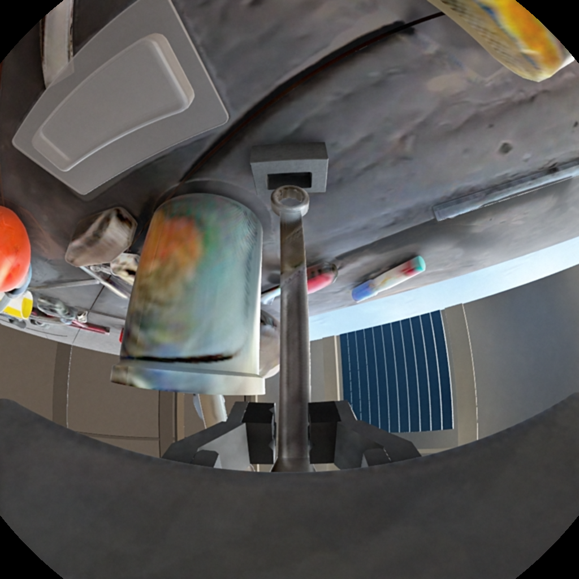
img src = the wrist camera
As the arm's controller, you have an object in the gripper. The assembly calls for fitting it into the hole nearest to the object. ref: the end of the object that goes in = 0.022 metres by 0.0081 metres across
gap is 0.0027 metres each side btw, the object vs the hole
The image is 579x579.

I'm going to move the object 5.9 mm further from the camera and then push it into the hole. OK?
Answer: Not yet. That move goes the wrong way. Swing the object's back end 5.8 degrees further from the camera, pivoting on its leading end. Roll it 2.9 degrees anticlockwise, as seen from its back end. Shift the object 5.9 mm nearer to the camera. Then push it straight in.
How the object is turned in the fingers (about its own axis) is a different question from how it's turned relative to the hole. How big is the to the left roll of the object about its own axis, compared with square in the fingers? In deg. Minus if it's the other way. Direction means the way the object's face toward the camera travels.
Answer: -1.0
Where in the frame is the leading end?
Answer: (289, 189)
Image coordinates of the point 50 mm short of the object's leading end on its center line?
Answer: (289, 255)
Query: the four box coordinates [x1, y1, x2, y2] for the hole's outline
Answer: [264, 171, 312, 190]
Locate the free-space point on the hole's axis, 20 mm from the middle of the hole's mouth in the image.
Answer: (289, 205)
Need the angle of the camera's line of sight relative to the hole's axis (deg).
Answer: 43.4 degrees
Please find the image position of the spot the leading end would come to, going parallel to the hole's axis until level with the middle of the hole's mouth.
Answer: (289, 187)
